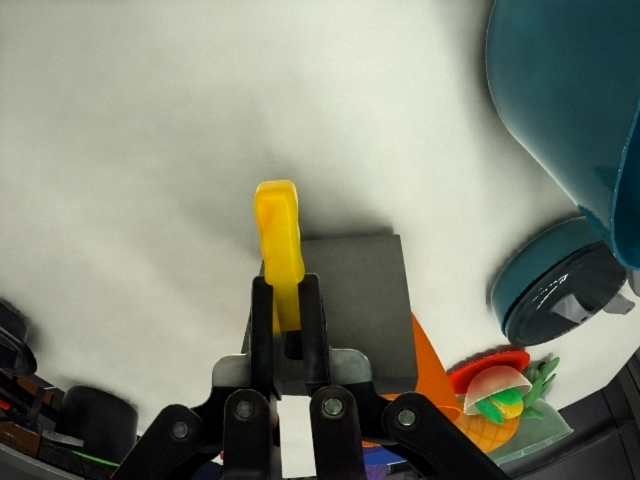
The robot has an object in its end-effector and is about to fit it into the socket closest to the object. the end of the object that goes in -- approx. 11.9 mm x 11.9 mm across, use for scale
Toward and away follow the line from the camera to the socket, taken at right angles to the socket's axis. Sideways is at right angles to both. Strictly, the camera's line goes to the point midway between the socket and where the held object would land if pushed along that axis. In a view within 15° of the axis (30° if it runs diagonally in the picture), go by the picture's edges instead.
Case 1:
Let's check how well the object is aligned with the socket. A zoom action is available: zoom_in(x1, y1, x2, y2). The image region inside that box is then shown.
zoom_in(160, 200, 380, 420)
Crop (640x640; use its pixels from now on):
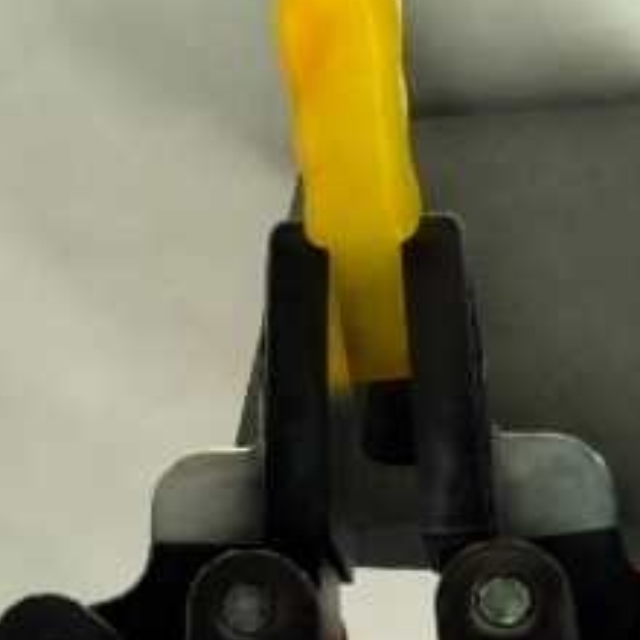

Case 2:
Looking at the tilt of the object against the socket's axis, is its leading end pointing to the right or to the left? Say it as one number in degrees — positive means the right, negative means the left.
-10

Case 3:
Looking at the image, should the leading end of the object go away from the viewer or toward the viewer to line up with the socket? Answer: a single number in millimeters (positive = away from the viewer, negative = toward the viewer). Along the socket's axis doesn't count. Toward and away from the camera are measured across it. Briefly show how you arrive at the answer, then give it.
Leading end at (382, 356), socket at (421, 412)
Gap along the axis ≈ 11.1 mm
Pushed straight in, it lands at (400, 400)
Its miss has a component of 19.1 px away from the viewer
Scale that way ≈ 6.18 px/mm
Offset = 19.1 / 6.18 = 3.1 mm
Final answer: -3.1

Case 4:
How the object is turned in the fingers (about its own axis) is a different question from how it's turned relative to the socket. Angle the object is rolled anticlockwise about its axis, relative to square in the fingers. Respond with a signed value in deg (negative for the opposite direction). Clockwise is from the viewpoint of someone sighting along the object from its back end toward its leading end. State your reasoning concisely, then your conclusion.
Across its leading end, its midline runs from (340, 358) to (425, 353)
Square in the fingers, that would run from (340, 359) to (425, 353)
So it's rolled about 1° clockwise
Final answer: -1

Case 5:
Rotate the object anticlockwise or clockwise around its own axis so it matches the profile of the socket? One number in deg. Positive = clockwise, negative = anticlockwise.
8

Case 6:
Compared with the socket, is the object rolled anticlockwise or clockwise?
anticlockwise

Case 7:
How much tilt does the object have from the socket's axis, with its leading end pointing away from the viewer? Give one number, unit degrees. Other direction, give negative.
-10

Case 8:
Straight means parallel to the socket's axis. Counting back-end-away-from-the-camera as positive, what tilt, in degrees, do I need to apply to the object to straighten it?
-10 degrees

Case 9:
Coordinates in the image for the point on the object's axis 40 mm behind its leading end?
(347, 76)

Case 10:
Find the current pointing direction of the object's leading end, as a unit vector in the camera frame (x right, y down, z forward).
[0.04, 0.87, 0.50]

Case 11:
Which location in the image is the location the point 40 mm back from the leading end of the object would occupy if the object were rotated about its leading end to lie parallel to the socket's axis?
(295, 130)

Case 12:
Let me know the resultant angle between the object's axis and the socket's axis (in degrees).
14°
